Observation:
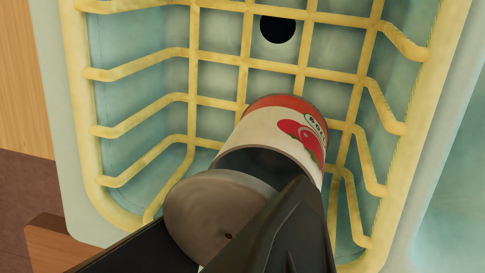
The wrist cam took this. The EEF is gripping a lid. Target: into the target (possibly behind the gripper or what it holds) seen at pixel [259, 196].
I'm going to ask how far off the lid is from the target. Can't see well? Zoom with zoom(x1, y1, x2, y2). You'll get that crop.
zoom(130, 3, 400, 273)
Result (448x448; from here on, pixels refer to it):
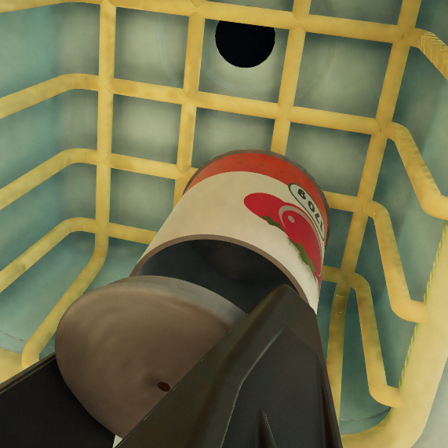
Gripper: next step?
Tilt the lid's tail end 9.5 degrees nearer to the camera, pivoting on its leading end. Shift the lid 4.5 mm to the right and 4.1 mm further from the camera. Then push it straight in.
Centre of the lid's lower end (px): (177, 358)
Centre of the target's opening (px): (215, 321)
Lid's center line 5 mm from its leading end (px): (168, 377)
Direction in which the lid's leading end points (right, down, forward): [0.31, -0.55, 0.78]
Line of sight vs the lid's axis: 50.4 degrees
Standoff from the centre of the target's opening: 21.3 mm
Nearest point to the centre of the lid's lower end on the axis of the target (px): (192, 382)
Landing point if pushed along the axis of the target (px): (202, 300)
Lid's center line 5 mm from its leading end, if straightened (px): (170, 374)
